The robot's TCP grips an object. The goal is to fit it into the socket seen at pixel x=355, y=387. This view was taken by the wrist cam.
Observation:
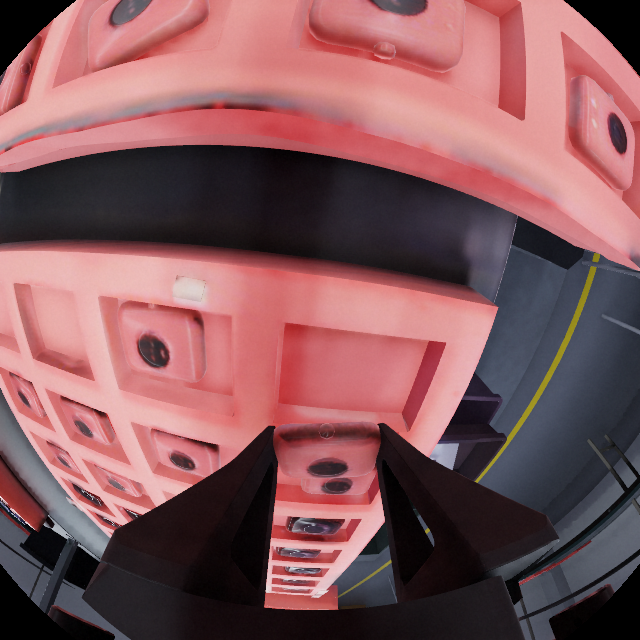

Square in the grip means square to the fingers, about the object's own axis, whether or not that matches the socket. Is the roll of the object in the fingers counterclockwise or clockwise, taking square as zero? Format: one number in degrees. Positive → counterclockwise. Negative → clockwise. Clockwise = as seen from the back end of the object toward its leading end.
1

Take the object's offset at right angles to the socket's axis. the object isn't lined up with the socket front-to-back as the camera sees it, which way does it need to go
forward, toward the camera

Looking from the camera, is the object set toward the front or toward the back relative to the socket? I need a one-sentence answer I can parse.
It is set toward the back.

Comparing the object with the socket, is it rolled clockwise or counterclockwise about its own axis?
Counterclockwise

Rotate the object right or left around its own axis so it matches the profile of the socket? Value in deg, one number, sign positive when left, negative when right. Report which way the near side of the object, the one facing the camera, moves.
-10

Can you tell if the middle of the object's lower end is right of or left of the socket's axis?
Left

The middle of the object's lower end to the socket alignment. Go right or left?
Right

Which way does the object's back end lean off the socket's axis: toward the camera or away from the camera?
Away

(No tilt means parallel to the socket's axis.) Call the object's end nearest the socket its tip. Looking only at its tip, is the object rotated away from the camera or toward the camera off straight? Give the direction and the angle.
Toward the camera, 9°

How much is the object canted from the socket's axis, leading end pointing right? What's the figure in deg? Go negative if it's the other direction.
1

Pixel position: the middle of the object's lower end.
(326, 445)

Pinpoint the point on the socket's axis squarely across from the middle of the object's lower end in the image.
(357, 400)

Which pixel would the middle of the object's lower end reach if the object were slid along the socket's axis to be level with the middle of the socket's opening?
(326, 432)
